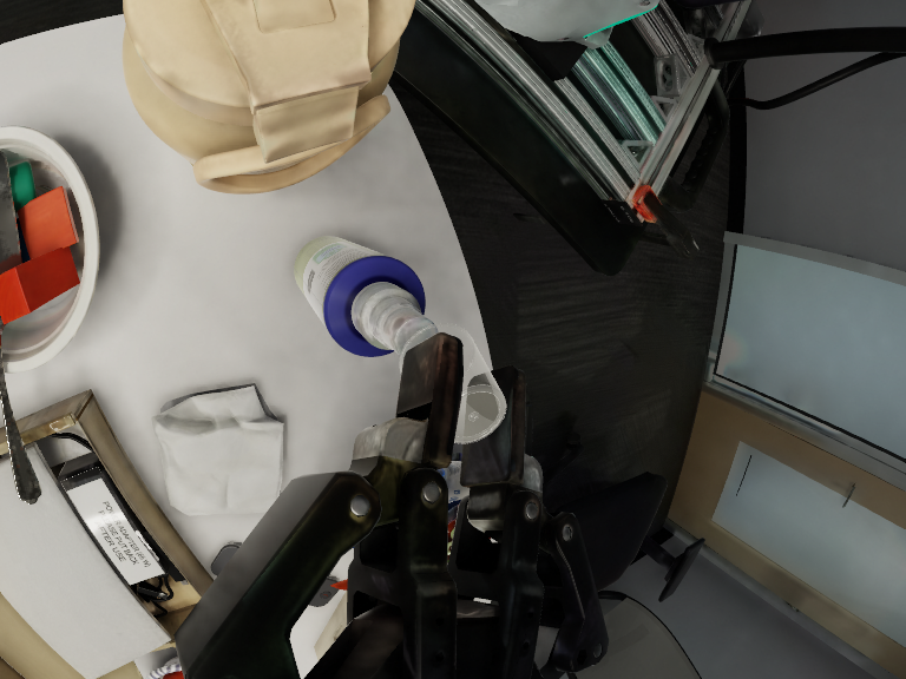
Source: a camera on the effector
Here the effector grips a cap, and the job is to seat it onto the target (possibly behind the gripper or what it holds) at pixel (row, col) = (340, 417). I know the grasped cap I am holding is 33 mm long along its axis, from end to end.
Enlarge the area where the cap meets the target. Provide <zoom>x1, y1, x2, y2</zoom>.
<zoom>360, 260, 550, 450</zoom>
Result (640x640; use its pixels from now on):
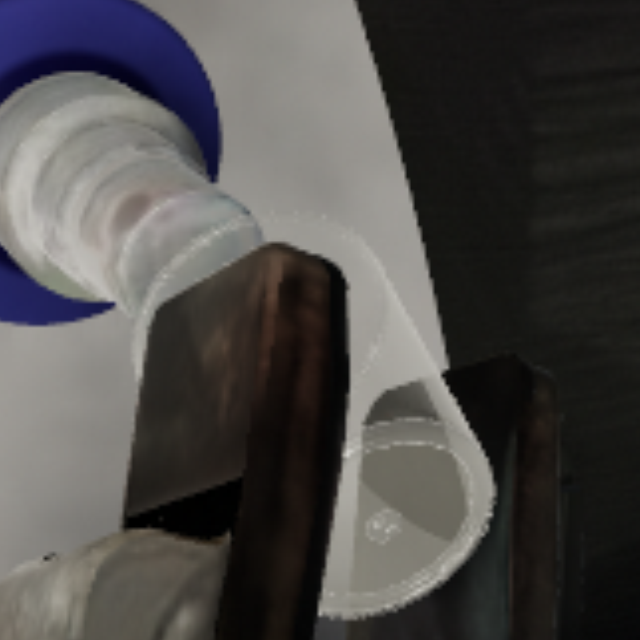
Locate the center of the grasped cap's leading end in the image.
(263, 329)
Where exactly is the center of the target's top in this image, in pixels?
(195, 269)
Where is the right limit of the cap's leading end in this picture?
(387, 315)
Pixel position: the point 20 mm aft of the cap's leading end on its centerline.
(332, 441)
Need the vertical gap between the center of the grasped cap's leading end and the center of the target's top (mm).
15 mm
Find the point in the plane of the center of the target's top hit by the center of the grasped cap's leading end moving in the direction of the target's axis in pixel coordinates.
(205, 284)
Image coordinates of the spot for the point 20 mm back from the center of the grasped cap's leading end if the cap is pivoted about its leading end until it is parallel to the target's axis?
(356, 402)
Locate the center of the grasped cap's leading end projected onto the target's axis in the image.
(253, 314)
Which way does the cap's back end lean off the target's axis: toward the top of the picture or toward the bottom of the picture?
down
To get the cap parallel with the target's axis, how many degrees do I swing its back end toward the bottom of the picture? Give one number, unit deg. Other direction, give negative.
-10.5
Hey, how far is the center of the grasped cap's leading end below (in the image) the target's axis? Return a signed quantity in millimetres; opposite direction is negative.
+2
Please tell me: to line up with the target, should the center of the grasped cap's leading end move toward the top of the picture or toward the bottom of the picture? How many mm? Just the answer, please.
up, 2 mm
